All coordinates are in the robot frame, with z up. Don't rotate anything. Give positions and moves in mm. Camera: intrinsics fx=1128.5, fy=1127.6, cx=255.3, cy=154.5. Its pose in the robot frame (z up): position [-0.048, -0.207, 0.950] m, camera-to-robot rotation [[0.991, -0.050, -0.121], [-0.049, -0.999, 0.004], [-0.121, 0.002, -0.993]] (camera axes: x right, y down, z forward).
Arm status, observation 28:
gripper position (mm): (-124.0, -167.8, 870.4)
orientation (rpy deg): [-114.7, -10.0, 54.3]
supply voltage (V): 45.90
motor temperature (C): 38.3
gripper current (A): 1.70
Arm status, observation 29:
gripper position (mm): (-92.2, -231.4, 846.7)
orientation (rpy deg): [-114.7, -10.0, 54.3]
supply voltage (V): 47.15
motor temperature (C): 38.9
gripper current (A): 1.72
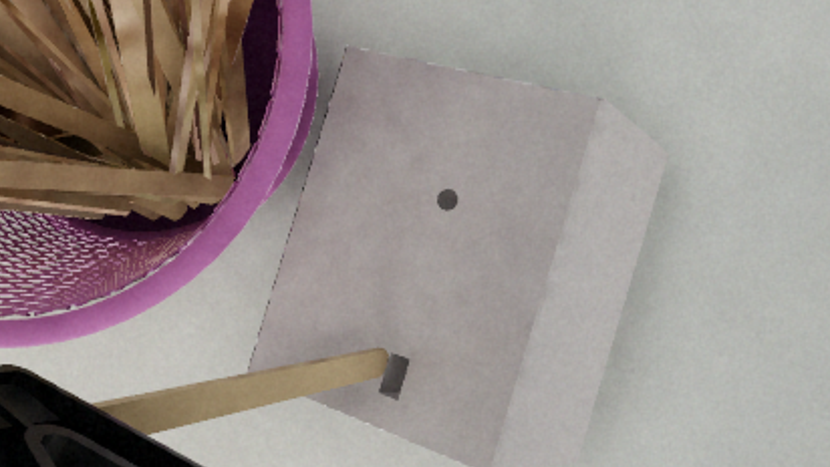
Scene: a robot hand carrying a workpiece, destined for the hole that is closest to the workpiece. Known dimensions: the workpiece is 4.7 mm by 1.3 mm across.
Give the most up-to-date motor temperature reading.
38.9 C

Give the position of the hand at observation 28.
(-124.0, -167.8, 870.4)

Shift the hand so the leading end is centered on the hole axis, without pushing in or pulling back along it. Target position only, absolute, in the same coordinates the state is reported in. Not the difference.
(-91.6, -233.7, 847.5)
